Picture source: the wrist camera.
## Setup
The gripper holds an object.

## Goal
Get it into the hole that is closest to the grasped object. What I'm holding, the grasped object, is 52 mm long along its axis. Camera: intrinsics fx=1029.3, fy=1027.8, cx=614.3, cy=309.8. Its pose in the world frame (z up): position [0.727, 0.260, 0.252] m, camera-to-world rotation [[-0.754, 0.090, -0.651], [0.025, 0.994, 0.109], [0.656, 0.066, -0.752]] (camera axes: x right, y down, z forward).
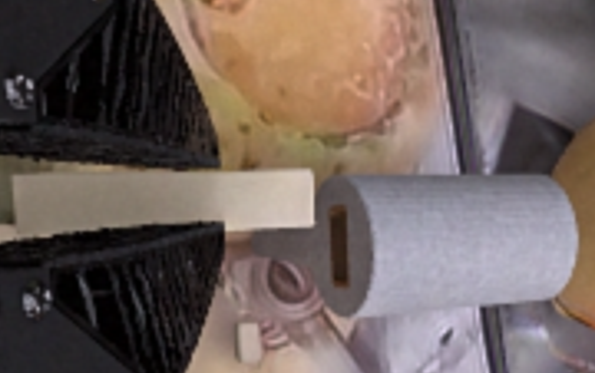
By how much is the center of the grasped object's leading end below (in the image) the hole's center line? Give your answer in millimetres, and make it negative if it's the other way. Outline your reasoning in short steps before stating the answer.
Leading end at (314,197), hole at (338,246)
Gap along the axis ≈ 6.1 mm
Pushed straight in, it lands at (342,197)
Its miss has a component of 49.4 px up in the image
Scale that way ≈ 4.91 px/mm
Offset = 49.4 / 4.91 = 10.1 mm
Answer: -10.1
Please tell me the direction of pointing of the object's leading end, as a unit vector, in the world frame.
[-0.95, 0.00, 0.30]
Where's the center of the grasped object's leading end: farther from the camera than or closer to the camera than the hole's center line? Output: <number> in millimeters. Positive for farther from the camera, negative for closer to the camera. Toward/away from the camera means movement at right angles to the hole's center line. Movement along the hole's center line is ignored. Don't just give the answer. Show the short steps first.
Leading end at (314,197), hole at (338,246)
Gap along the axis ≈ 6.1 mm
Pushed straight in, it lands at (342,197)
Its miss has a component of 6.2 px closer to the camera
Scale that way ≈ 2.23 px/mm
Offset = 6.2 / 2.23 = 2.8 mm
Answer: -2.8
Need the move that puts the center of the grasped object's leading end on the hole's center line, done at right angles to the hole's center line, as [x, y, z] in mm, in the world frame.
[0.1, 10.1, -2.6]
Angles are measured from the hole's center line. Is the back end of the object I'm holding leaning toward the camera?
No.
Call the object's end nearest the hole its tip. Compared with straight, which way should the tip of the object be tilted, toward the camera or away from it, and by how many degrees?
Away from the camera, 17°
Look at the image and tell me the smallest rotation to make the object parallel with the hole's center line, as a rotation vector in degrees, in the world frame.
[0, -17, 0]
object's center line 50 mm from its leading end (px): (27,203)
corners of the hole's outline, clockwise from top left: (329,211), (345,211), (348,283), (333,281)
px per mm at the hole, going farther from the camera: 2.2
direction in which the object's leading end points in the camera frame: [0.91, -0.07, 0.40]
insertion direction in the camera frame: [0.75, -0.08, 0.65]
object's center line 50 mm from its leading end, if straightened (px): (31,201)
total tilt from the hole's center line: 17°
